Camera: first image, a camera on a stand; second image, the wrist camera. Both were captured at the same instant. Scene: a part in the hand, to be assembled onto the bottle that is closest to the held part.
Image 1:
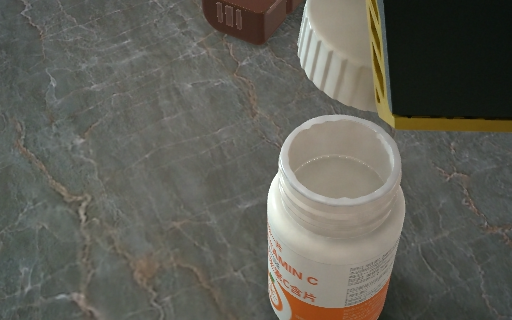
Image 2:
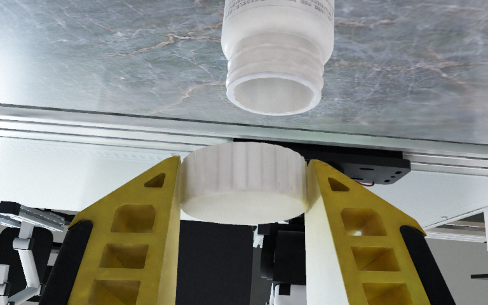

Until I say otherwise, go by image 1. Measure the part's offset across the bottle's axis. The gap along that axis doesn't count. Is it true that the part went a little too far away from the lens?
Yes
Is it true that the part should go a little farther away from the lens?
No
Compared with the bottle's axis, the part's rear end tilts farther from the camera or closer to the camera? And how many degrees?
closer, 2.6 degrees
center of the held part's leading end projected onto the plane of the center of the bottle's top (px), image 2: (250, 84)
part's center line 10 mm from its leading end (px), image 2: (244, 195)
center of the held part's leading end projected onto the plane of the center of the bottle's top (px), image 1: (362, 131)
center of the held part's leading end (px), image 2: (244, 167)
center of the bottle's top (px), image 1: (340, 157)
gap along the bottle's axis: 30.7 mm
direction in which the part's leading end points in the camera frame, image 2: [0.00, -0.92, 0.39]
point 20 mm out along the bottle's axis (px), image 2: (270, 147)
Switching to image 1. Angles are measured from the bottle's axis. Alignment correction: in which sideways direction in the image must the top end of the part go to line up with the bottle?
Left
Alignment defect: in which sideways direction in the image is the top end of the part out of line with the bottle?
Right
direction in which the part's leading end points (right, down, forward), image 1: [-0.08, 0.60, 0.80]
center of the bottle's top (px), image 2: (273, 97)
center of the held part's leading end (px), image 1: (373, 55)
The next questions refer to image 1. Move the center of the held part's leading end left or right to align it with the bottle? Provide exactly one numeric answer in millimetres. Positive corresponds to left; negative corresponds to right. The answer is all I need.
+5.5
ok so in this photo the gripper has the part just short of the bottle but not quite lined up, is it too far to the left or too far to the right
too far to the right
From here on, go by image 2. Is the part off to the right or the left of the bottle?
It's off to the left.
